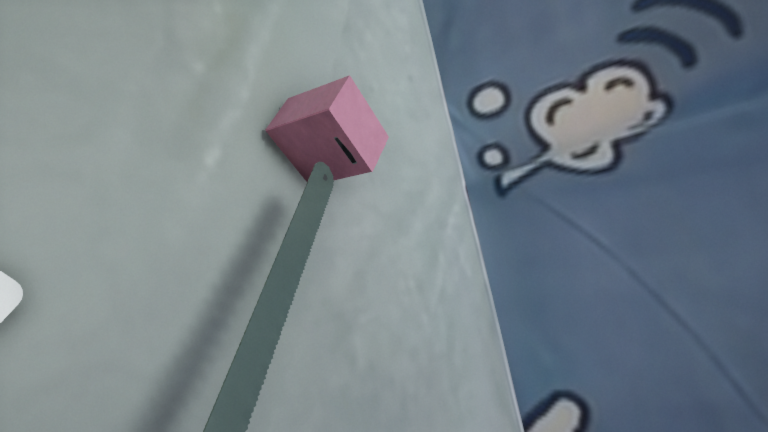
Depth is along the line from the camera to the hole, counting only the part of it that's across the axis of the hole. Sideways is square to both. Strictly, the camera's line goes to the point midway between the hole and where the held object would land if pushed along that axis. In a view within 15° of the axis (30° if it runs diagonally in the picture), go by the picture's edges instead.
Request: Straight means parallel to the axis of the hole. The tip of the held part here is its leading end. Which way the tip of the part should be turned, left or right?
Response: It should be turned to the right.
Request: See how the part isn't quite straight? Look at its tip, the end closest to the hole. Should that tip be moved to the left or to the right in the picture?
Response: Right
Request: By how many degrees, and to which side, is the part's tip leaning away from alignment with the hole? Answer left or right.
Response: 5 degrees, left
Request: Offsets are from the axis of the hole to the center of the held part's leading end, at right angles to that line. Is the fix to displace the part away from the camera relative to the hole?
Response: Yes
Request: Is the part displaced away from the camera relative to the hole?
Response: No
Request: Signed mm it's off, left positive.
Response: 3.0 mm
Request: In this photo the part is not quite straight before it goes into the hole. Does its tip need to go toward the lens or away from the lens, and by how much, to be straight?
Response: Toward the lens, 7°
